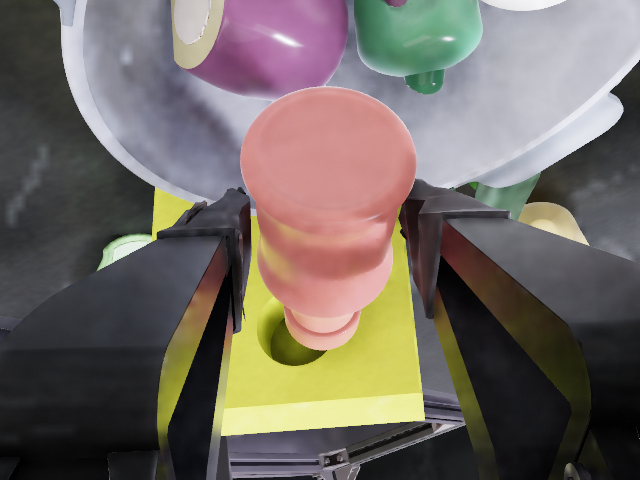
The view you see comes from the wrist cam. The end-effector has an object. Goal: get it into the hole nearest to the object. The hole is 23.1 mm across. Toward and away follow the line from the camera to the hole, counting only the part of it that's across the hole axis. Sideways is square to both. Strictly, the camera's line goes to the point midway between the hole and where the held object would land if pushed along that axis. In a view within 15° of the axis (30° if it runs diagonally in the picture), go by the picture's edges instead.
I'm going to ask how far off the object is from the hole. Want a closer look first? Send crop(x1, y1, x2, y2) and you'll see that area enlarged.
crop(190, 150, 460, 420)
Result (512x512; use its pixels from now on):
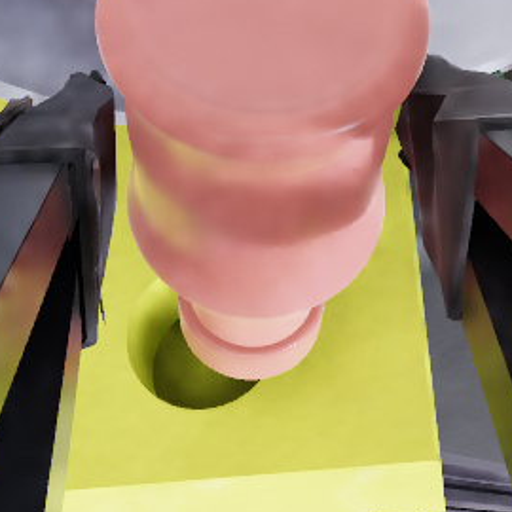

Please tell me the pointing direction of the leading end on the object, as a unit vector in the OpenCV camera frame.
[-0.01, 0.50, 0.87]

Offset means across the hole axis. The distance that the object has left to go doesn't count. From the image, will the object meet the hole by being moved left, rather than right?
Yes

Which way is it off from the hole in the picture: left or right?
Right

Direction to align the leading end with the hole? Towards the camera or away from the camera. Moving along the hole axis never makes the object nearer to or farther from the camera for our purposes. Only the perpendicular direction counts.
Away

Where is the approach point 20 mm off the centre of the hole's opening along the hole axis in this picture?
(174, 287)

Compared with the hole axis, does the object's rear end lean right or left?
Right

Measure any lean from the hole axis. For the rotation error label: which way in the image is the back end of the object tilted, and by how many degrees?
Right, 10.5°

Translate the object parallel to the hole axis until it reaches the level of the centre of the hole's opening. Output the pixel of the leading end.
(257, 331)

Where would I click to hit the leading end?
(250, 316)

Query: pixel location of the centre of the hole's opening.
(201, 333)

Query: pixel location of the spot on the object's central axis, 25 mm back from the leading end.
(253, 237)

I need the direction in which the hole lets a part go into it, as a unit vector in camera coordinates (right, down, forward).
[0.15, 0.42, 0.89]

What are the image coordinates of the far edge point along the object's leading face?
(219, 259)

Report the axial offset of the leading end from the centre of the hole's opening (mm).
7.0
